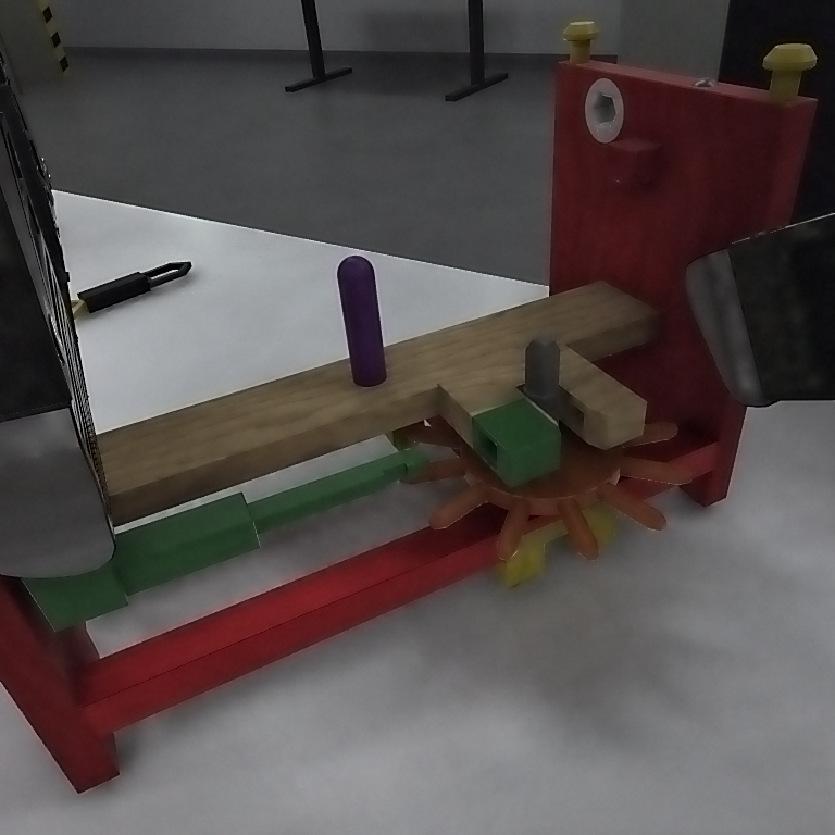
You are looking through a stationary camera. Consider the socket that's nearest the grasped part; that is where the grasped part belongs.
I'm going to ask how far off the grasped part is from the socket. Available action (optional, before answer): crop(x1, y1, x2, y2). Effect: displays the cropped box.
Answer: crop(260, 330, 550, 620)
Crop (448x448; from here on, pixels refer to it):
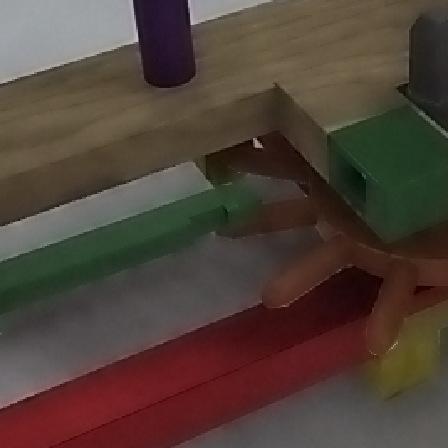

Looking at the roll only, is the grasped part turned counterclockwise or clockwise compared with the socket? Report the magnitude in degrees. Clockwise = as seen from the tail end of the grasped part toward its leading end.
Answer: clockwise, 6°

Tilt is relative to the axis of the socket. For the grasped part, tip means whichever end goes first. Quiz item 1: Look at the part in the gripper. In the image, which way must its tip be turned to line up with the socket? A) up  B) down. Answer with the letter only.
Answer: A

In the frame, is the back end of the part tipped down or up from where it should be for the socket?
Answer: up

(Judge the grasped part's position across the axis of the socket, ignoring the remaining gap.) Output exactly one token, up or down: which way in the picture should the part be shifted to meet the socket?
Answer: down

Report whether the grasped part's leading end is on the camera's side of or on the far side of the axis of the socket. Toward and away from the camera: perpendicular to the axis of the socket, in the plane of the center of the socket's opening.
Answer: camera's side

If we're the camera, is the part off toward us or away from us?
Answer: toward us

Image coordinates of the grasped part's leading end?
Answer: (259, 196)

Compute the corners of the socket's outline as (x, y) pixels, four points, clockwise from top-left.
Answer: (339, 156), (363, 180), (364, 211), (340, 186)

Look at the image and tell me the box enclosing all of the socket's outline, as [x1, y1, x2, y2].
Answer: [339, 156, 364, 211]

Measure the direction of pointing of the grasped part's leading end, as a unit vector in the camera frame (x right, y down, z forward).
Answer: [0.90, -0.30, 0.30]

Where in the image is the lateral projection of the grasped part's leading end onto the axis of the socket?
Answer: (264, 217)

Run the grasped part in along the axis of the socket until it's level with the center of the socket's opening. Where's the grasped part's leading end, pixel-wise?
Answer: (348, 162)
